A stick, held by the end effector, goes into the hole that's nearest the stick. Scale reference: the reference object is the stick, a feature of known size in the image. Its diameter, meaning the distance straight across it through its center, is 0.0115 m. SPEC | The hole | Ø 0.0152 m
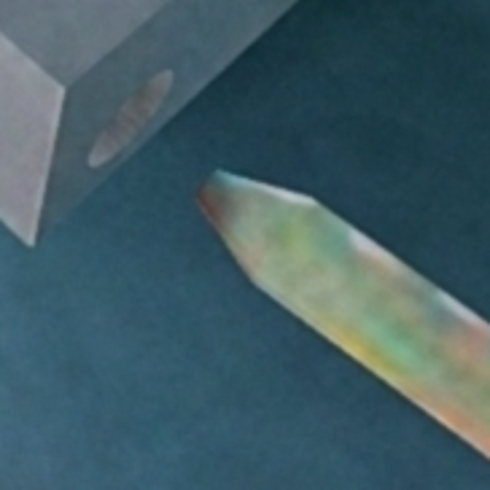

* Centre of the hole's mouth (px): (131,118)
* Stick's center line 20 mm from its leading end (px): (349,288)
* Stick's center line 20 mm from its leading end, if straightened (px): (340,301)
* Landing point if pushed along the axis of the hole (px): (124,113)
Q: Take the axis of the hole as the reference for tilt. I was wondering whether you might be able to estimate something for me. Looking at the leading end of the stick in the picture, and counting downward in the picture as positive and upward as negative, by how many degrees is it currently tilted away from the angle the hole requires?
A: +5°
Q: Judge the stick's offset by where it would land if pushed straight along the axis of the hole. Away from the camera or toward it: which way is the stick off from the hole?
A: toward
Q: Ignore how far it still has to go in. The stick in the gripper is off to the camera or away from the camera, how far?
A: To the camera, 4.5 mm.
